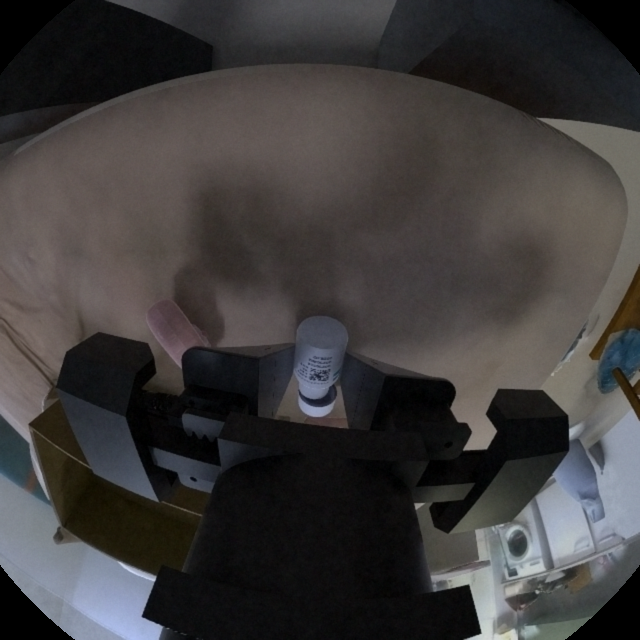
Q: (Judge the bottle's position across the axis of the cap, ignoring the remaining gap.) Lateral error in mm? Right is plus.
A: -3.0 mm

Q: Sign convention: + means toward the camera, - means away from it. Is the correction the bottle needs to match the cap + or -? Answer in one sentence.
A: The correction is +.

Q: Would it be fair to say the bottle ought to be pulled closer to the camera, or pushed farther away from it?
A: pulled

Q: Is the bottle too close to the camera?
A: No.
